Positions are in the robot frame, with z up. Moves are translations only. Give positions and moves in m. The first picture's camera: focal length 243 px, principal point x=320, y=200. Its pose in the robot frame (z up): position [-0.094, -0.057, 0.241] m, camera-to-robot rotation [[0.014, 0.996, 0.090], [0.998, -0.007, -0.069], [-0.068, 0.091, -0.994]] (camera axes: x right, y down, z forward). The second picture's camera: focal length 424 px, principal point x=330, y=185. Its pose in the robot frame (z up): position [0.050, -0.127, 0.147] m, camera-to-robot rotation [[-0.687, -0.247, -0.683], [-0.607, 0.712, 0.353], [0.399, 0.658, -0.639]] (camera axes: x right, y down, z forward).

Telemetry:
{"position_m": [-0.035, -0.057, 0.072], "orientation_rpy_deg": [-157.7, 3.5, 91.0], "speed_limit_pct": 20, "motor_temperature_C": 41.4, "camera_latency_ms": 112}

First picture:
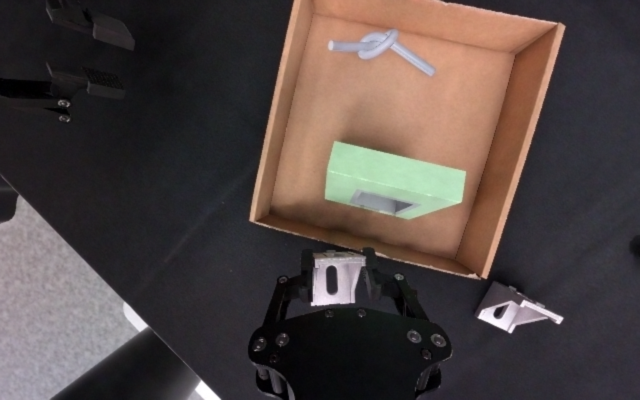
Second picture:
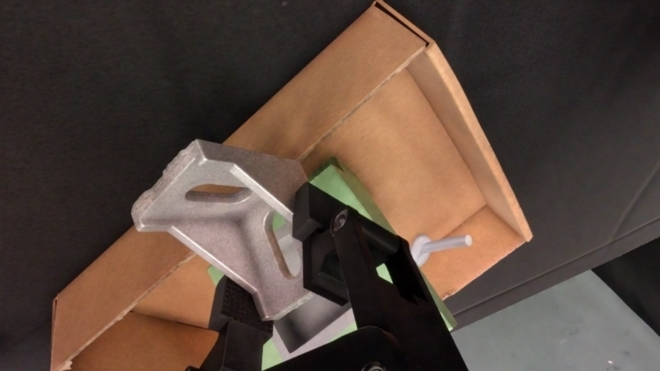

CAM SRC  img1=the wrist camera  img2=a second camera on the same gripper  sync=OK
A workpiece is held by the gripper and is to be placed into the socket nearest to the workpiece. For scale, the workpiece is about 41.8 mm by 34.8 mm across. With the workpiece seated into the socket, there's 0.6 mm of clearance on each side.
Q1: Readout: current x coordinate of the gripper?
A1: -0.035
